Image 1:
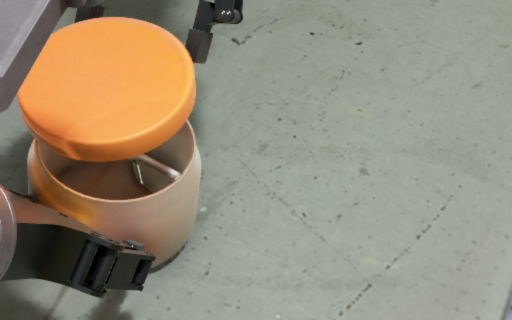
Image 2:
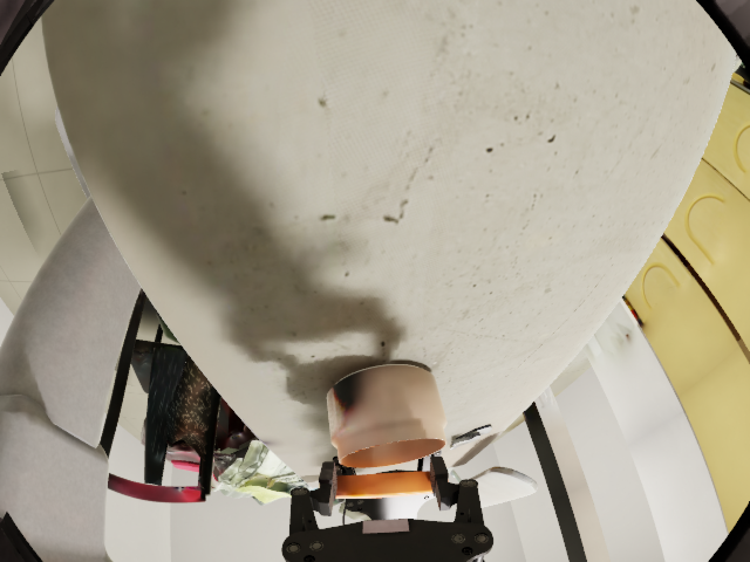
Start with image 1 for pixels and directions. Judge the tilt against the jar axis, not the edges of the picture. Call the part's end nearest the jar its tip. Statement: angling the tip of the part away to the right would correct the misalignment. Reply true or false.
false

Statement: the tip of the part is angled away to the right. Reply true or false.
true

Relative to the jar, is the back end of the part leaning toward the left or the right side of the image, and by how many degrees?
Toward the left side, 8 degrees

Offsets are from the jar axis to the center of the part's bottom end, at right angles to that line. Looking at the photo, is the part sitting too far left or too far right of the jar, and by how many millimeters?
Too far left, 4.9 mm

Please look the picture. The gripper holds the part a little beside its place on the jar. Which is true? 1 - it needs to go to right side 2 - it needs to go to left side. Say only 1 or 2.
1

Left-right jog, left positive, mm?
-4.9 mm

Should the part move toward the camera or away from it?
toward

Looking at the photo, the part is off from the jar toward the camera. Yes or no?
No

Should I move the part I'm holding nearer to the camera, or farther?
I should move it nearer.

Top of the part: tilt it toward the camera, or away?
Away

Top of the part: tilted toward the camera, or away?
Toward
